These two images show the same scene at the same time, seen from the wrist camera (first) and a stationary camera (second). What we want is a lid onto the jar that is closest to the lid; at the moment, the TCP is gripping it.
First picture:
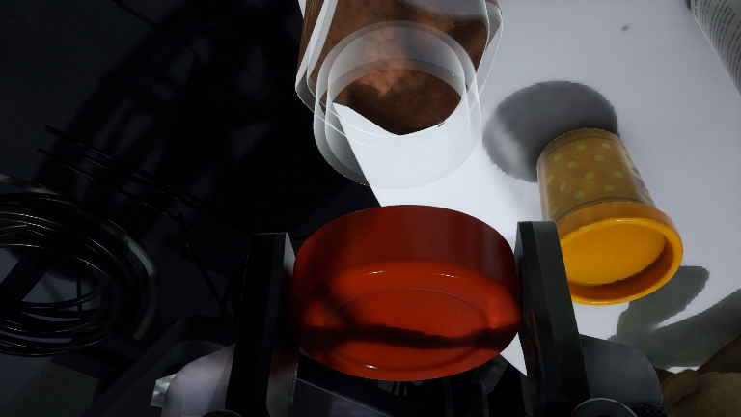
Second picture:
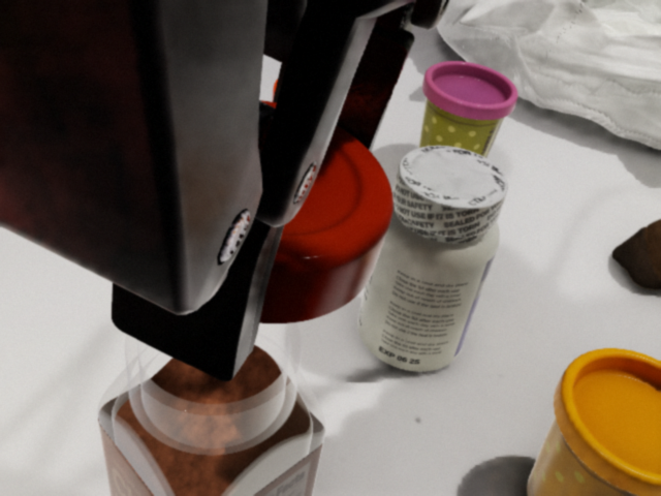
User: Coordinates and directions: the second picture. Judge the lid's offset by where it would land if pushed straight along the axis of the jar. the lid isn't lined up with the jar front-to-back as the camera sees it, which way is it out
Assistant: forward, toward the camera
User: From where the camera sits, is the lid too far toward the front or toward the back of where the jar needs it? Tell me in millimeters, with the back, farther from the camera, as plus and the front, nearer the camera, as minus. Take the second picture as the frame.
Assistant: -3.3 mm
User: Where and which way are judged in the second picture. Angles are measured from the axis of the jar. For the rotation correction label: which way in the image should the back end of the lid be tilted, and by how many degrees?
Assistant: Left, 6°
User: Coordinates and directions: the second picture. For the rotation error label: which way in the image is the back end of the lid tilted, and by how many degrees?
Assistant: Right, 6°
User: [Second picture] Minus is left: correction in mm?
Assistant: -7.3 mm
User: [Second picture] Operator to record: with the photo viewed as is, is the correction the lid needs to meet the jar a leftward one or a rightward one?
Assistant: Leftward
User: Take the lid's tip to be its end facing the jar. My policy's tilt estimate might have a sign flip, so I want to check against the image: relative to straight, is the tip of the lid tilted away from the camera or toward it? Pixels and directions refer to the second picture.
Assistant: The tip is tilted away from the camera.
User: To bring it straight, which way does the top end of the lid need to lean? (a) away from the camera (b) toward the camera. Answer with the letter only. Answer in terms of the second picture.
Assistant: a
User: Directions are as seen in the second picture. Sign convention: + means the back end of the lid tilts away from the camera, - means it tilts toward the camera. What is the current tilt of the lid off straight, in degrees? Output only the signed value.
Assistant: -3
